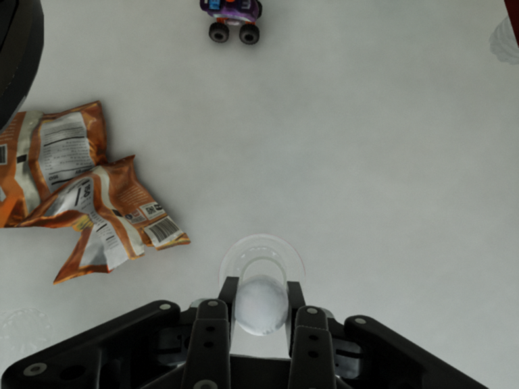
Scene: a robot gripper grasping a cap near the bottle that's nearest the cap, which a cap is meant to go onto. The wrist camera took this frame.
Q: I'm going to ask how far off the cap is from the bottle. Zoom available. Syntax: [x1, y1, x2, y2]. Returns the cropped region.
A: [170, 200, 330, 360]
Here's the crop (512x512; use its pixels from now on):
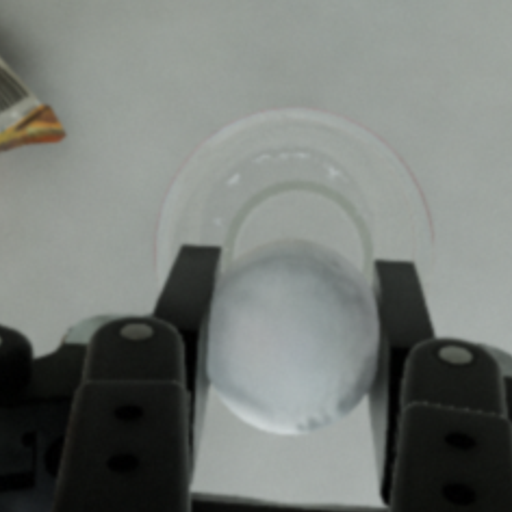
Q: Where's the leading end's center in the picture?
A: (292, 323)
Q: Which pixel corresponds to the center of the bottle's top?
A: (298, 258)
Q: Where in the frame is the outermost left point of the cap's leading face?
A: (205, 323)
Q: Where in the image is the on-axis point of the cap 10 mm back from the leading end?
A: (290, 345)
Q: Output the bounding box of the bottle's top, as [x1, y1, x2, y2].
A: [234, 192, 363, 326]
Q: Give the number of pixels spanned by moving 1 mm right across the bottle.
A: 5.7
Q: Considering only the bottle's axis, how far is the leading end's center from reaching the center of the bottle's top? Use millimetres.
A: Can't tell exactly when looking along the axis: roughly 3 to 22 mm. A look from the side would help.
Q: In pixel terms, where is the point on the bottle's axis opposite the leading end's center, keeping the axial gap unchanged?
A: (298, 260)
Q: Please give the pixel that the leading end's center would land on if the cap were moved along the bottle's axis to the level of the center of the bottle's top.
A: (292, 318)
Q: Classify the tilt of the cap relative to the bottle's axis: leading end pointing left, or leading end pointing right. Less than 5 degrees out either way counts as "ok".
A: ok
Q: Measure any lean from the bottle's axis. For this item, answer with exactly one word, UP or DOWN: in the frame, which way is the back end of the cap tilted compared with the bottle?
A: DOWN
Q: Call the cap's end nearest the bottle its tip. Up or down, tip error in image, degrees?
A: Up 13°
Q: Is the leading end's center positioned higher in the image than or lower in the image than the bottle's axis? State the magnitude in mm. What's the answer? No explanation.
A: 10.0 mm lower
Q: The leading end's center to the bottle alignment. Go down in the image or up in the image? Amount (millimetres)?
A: 10.0 mm up
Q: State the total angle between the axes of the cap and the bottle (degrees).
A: 13
